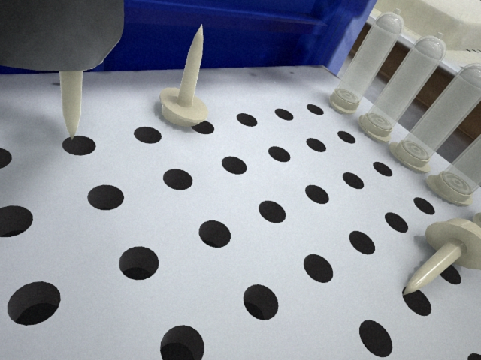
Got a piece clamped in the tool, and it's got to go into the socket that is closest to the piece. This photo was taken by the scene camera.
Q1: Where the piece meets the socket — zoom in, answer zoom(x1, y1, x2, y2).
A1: zoom(20, 40, 170, 190)
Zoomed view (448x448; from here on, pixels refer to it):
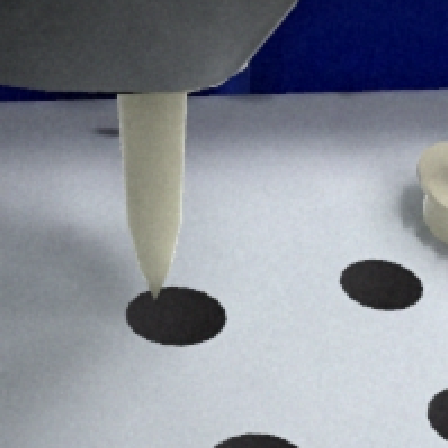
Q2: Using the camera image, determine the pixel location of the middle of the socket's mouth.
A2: [177, 315]
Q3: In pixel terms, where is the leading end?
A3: [155, 300]
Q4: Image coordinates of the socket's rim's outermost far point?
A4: [175, 286]
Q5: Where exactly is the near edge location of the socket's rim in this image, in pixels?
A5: [178, 346]
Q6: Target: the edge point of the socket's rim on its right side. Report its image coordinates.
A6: [227, 316]
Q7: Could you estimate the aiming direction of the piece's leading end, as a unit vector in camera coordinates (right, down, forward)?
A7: [-0.32, 0.68, 0.66]
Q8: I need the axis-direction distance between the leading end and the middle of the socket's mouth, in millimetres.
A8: 1.7
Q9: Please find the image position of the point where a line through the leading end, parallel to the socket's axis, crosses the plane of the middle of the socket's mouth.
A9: [155, 312]
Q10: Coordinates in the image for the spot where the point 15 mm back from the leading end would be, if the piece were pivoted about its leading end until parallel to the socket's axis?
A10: [150, 185]
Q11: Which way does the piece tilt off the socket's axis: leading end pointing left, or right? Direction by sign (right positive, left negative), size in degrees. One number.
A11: -1
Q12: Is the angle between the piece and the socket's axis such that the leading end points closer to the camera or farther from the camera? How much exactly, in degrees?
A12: 1° farther
